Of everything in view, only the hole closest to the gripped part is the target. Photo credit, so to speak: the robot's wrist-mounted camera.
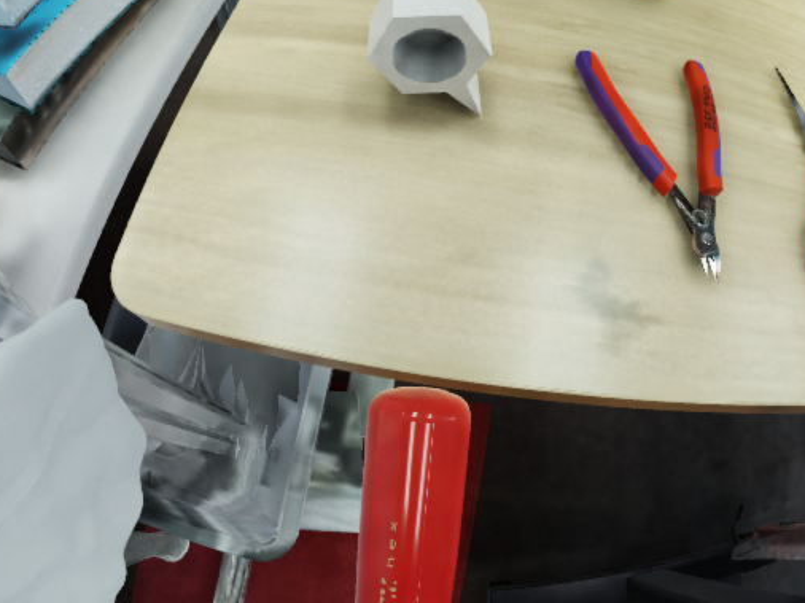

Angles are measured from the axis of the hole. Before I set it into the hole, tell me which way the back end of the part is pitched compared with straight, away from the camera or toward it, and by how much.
Away from the camera by 15°
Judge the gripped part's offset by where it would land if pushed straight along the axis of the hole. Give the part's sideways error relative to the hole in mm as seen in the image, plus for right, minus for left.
-3.1 mm
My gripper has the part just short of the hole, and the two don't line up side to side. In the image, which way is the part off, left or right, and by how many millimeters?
Left, 3.1 mm
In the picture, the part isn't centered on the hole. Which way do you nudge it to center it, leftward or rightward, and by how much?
Rightward, 3.1 mm
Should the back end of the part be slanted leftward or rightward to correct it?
It should be slanted rightward.
